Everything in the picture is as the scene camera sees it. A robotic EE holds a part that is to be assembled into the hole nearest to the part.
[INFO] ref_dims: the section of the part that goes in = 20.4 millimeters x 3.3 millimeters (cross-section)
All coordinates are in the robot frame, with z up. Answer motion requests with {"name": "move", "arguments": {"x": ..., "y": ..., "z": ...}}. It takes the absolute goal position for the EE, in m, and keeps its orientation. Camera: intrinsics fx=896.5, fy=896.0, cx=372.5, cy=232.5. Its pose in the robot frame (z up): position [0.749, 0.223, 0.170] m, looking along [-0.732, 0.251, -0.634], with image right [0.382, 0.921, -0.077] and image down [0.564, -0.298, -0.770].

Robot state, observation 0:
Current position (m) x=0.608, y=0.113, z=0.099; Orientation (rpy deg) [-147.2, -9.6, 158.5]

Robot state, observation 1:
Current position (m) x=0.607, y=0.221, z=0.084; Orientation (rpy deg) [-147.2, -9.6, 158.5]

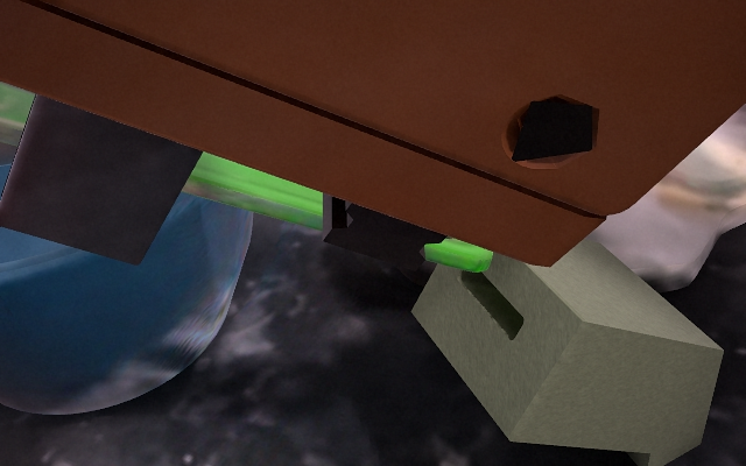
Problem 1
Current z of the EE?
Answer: 0.084 m
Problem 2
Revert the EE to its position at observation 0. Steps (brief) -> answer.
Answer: Now at x=0.607, y=0.221, z=0.084
Move by x=0.001, y=-0.108, z=0.015
x: 0.607 + 0.001 = 0.608
y: 0.221 - 0.108 = 0.113
z: 0.084 + 0.015 = 0.099
So: {"name": "move", "arguments": {"x": 0.608, "y": 0.113, "z": 0.099}}
